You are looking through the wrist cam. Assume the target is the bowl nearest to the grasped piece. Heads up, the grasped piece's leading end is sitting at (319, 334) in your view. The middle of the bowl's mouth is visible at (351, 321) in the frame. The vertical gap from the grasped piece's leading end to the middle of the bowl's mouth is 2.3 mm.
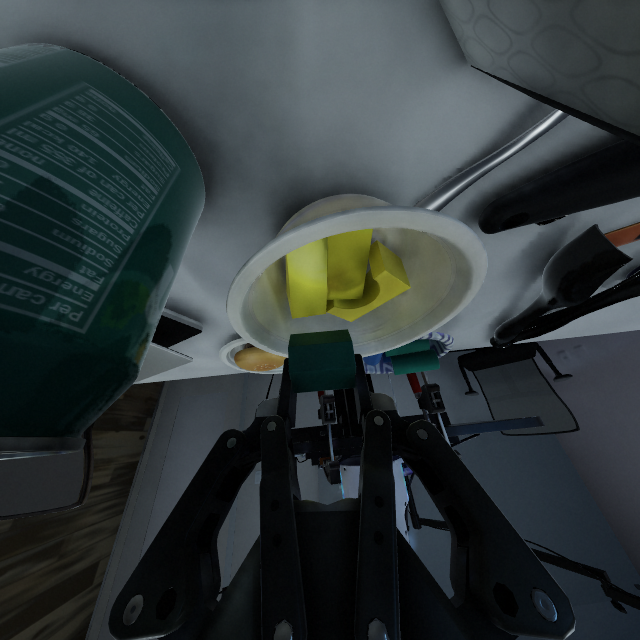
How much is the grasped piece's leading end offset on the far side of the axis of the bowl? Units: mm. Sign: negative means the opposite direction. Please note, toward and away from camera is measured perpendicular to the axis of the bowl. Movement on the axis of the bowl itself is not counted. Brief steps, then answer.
Leading end at (319, 334), bowl at (351, 321)
Gap along the axis ≈ 2.3 mm
Pushed straight in, it lands at (319, 332)
Its miss has a component of 5.8 px to the far side
Scale that way ≈ 0.66 px/mm
Offset = 5.8 / 0.66 = 8.8 mm
Answer: 8.8
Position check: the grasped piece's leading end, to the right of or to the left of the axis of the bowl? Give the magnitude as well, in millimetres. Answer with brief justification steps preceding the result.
Leading end at (319, 334), bowl at (351, 321)
Gap along the axis ≈ 2.3 mm
Pushed straight in, it lands at (319, 332)
Its miss has a component of 33.4 px left
Scale that way ≈ 1.42 px/mm
Offset = 33.4 / 1.42 = 23.5 mm
Answer: left, 23.5 mm
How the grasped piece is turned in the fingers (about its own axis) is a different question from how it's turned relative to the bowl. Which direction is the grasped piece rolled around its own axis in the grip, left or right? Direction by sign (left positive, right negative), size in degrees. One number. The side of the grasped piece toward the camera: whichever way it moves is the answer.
-2
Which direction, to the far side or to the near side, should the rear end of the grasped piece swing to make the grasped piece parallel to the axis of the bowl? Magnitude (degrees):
near side, 10 deg
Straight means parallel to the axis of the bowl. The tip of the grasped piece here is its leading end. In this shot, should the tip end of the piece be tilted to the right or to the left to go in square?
It should be tilted to the left.
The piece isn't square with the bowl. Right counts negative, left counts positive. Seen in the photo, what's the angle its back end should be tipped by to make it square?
-2°
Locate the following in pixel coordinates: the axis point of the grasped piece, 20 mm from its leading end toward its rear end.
(322, 362)
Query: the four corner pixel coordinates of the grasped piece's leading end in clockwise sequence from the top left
(289, 333), (348, 328), (345, 335), (293, 340)
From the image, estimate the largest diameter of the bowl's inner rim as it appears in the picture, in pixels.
233 px
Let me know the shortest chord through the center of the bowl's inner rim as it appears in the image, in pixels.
120 px
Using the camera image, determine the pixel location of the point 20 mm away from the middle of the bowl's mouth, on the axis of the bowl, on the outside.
(356, 348)
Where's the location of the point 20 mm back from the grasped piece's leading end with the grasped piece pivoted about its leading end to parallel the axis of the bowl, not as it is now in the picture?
(322, 361)
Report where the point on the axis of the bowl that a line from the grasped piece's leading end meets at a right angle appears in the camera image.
(352, 324)
